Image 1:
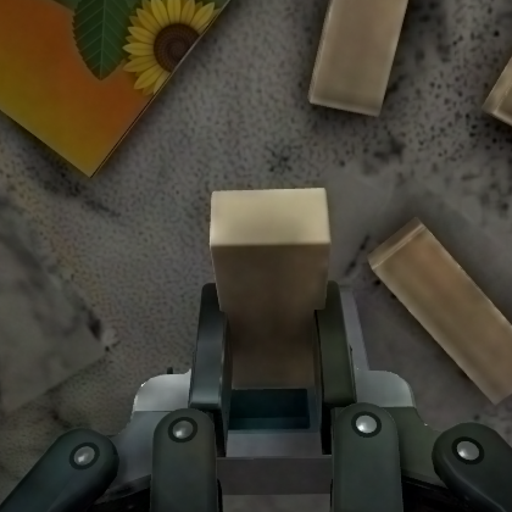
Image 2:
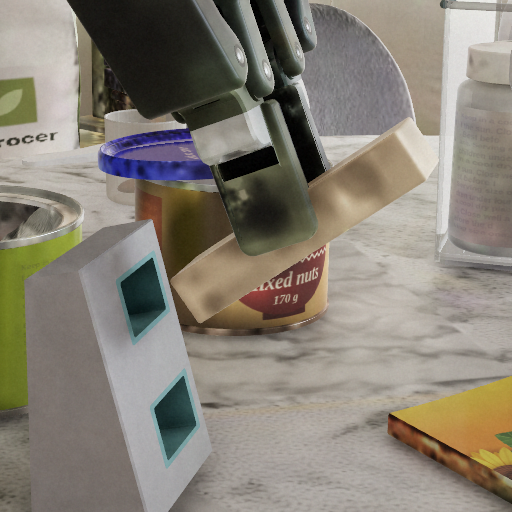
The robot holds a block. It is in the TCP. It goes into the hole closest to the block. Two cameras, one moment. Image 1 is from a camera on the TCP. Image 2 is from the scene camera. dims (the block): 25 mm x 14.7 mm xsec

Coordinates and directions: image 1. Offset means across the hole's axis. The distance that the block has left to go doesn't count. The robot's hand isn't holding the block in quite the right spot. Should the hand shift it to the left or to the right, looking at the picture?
It should shift it to the left.

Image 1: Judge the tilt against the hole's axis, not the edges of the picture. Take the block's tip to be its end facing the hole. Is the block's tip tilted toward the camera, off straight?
No.

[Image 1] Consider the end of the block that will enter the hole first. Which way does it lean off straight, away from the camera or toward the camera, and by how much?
Away from the camera, 22°

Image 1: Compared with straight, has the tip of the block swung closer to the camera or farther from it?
farther
